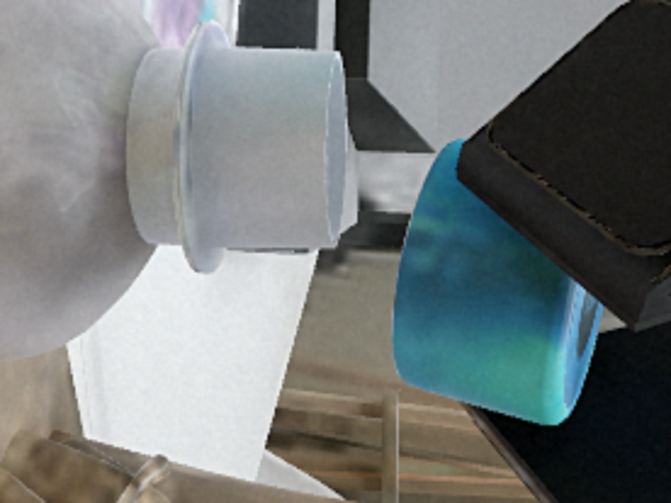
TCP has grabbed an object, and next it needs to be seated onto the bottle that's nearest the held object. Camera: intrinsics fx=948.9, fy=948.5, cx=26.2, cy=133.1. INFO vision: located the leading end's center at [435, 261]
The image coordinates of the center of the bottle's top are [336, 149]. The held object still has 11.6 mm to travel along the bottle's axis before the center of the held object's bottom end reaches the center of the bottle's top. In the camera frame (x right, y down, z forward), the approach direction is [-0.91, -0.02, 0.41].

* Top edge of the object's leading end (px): [458, 137]
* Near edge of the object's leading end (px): [398, 260]
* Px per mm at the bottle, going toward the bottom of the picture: 7.9
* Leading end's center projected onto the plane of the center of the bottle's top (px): [336, 254]
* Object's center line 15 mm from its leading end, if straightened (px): [574, 270]

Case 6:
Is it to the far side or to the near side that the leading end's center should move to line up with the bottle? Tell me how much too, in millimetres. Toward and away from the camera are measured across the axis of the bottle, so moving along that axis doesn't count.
Can't tell exactly from this view: probably between 11.0 mm to the near side and 0.0 mm. I'd look again from closer, or from another side.

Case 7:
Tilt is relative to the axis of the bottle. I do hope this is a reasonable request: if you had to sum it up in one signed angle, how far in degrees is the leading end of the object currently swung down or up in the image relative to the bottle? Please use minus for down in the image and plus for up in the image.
+9.1°

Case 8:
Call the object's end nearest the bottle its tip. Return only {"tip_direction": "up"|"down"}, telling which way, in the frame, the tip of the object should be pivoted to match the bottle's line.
{"tip_direction": "down"}

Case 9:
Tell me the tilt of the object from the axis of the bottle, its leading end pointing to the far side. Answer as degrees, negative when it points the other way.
13.4

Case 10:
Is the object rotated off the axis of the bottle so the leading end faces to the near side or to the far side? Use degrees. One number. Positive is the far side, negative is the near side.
13.4

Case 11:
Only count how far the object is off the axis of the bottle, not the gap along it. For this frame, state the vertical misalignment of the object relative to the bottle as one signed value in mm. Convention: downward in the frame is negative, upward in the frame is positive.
-13.3 mm
